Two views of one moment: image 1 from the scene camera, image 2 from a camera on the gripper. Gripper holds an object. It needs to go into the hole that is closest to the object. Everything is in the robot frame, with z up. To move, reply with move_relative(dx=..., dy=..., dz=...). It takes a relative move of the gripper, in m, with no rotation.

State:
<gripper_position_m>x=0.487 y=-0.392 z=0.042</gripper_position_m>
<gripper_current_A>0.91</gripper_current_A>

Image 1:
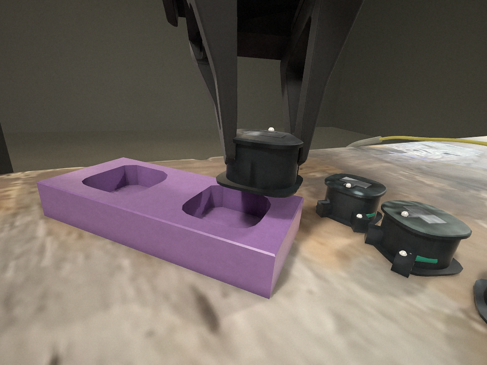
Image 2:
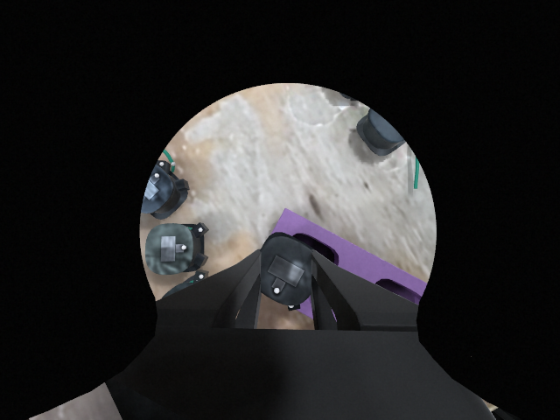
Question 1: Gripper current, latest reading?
0.91 A
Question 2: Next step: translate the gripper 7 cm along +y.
move_relative(dx=0.000, dy=0.070, dz=0.000)
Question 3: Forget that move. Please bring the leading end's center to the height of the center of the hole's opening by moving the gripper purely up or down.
move_relative(dx=0.000, dy=0.000, dz=-0.013)
